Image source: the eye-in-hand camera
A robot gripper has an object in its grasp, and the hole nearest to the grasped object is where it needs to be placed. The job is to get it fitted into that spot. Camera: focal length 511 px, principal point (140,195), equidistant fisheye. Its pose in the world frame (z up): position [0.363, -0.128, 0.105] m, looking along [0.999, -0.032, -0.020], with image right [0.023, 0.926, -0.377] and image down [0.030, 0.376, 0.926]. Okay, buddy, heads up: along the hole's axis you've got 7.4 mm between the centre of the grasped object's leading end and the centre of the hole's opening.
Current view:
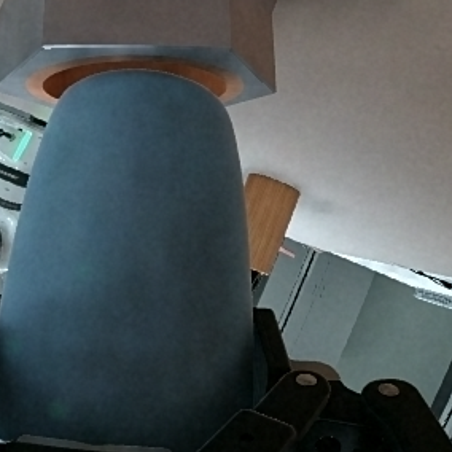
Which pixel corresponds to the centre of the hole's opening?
(134,89)

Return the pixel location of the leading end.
(144,101)

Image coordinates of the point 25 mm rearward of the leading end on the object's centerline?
(138,172)

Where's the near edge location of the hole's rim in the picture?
(133,61)

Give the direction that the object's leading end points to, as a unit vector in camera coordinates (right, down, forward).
[0.08, -0.96, 0.27]

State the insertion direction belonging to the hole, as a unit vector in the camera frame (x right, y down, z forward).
[0.01, -1.00, 0.06]

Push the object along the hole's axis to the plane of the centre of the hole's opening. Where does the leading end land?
(144,80)

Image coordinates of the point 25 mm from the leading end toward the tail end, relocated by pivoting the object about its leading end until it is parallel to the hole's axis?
(143,176)

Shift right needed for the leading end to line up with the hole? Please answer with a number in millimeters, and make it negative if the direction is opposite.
-3.2

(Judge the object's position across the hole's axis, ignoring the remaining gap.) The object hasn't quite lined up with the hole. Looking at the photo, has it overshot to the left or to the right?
It has overshot to the right.

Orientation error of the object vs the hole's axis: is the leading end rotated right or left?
right

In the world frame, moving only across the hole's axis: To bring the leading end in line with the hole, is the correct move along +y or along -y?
-y

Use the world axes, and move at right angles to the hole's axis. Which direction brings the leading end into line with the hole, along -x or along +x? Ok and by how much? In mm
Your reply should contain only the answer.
12.1 mm +x

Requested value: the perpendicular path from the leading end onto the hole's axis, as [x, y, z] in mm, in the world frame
[12.1, -3.2, 1.6]

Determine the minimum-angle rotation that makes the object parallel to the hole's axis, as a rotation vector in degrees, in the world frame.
[-4, 12, -5]

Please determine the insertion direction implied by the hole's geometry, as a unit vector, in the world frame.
[0.02, -0.37, -0.93]

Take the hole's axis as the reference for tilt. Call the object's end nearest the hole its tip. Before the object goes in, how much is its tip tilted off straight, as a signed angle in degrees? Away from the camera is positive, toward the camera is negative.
+12.6°

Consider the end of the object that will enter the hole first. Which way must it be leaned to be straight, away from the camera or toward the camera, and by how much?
Toward the camera, 12.6°

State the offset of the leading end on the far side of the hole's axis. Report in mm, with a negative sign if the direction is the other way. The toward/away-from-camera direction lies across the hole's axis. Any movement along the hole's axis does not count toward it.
-12.2
